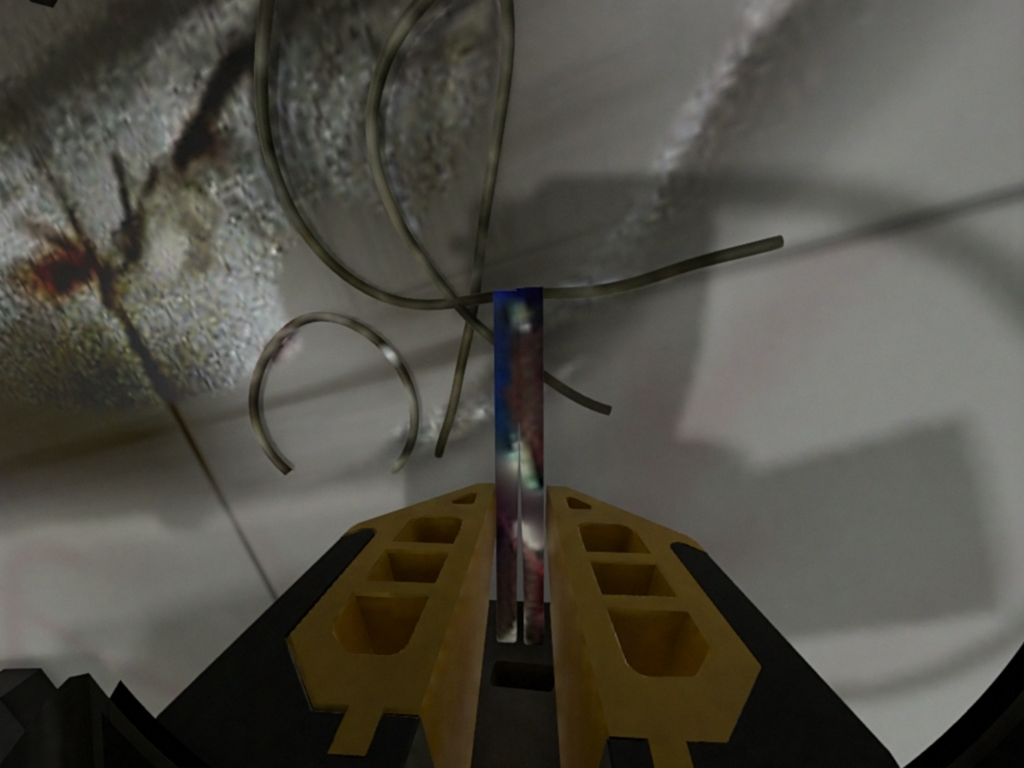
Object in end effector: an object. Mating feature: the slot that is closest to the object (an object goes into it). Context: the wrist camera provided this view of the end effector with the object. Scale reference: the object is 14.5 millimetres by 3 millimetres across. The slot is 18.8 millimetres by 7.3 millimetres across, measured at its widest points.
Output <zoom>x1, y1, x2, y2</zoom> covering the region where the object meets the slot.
<zoom>380, 490, 650, 760</zoom>
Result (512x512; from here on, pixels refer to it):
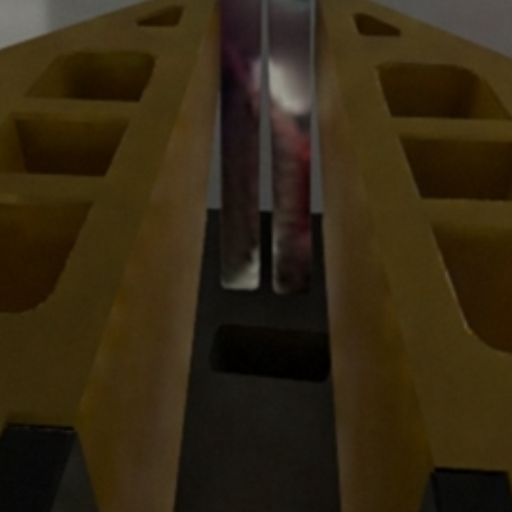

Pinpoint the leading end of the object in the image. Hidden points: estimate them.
(266, 284)

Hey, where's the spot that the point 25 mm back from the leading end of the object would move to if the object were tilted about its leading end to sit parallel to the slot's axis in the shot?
(242, 159)

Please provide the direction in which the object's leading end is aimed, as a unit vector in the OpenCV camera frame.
[0.01, 0.95, 0.30]

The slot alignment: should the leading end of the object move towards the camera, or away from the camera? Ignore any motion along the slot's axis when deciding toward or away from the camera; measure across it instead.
towards

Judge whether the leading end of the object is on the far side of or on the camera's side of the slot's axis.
far side

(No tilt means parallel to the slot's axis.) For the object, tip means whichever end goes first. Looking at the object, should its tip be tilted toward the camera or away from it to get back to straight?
toward

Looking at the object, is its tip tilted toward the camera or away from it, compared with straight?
away

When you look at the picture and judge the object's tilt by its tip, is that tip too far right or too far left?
The tip is too far left.

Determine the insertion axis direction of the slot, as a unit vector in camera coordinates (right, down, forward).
[0.16, 0.95, 0.26]

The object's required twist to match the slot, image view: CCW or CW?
CW

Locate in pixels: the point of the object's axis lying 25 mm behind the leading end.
(265, 161)

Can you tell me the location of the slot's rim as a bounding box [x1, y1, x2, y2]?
[209, 324, 331, 382]

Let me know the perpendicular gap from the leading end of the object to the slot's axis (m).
0.0081
